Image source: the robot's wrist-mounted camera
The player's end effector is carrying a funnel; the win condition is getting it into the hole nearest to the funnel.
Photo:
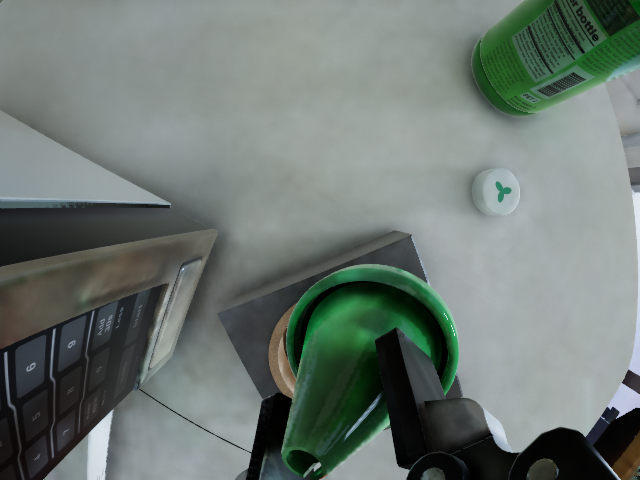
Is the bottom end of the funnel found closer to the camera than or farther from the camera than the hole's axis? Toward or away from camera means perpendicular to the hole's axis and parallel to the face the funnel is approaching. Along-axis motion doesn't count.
closer
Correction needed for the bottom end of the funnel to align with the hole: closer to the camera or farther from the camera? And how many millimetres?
20.1 mm farther
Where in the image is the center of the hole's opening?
[344, 359]
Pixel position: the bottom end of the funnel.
[372, 347]
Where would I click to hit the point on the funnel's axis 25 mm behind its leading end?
[356, 376]
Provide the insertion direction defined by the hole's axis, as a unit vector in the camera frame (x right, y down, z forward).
[0.00, -0.09, 1.00]
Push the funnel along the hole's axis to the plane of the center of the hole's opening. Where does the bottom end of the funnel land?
[362, 319]
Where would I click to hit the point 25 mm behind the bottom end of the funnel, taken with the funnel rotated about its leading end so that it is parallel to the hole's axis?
[383, 376]
